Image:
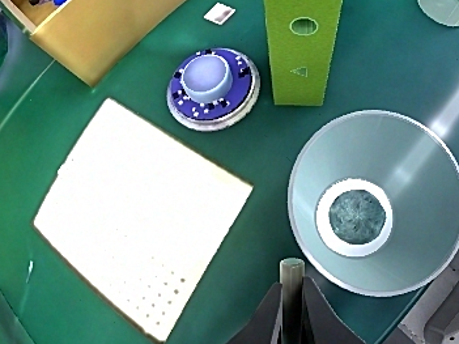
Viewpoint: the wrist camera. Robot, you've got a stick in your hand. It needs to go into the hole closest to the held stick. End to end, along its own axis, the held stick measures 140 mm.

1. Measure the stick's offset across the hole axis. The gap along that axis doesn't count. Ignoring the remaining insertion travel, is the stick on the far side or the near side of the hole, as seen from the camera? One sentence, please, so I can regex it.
It is on the far side.
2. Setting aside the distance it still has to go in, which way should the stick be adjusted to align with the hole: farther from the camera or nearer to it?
Nearer
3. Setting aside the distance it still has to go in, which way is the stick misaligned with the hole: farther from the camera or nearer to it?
Farther
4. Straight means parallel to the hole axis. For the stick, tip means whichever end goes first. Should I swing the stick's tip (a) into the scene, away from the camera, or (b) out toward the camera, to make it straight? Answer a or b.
a
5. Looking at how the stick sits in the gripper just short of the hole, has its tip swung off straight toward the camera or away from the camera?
Its tip has swung 19° toward the camera.
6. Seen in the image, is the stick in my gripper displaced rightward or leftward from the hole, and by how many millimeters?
Leftward, 2.8 mm
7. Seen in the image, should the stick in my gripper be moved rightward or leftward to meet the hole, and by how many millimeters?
Rightward, 2.8 mm
